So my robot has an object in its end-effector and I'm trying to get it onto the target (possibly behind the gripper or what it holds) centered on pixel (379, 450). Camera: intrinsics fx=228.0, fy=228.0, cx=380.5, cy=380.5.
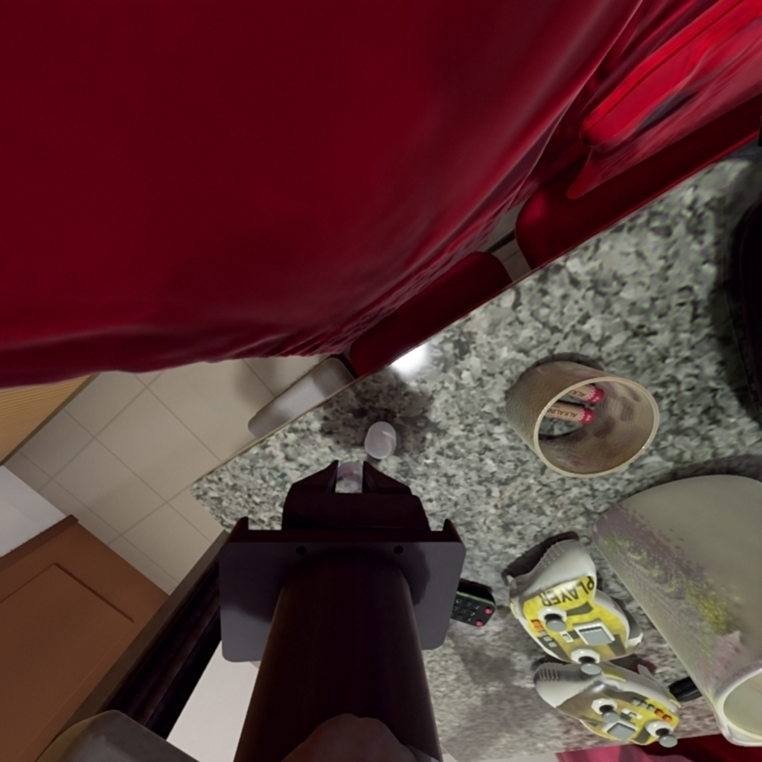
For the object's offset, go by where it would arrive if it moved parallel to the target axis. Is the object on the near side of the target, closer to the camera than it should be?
No

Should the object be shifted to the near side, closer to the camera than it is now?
Yes

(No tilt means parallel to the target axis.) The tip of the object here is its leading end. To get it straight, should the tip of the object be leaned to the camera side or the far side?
Lean it 5.0° to the far side.

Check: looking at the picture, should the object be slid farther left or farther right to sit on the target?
Farther right

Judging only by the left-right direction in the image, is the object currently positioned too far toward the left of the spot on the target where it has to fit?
Yes

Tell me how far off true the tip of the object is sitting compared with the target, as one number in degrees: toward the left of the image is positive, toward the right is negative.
11.6°

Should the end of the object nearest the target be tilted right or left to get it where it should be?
right
